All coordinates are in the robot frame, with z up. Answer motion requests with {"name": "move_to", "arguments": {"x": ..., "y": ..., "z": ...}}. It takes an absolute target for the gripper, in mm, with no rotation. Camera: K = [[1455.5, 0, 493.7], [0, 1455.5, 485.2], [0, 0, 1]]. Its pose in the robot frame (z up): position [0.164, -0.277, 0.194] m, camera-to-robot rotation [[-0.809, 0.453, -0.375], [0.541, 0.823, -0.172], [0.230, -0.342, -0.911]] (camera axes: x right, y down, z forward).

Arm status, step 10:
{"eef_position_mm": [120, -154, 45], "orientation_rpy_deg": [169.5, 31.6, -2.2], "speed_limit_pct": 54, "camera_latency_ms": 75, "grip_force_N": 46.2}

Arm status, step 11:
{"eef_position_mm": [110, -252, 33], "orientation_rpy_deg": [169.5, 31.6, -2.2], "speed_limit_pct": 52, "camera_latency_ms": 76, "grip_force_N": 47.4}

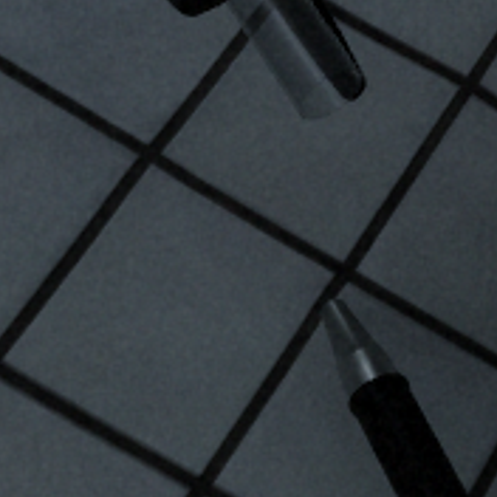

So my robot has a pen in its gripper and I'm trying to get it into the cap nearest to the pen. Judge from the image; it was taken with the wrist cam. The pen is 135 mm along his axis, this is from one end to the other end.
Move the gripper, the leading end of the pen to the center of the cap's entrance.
{"name": "move_to", "arguments": {"x": 100, "y": -273, "z": 49}}
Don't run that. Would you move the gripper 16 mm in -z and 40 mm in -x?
{"name": "move_to", "arguments": {"x": 70, "y": -252, "z": 17}}
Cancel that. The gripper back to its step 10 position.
{"name": "move_to", "arguments": {"x": 120, "y": -154, "z": 45}}
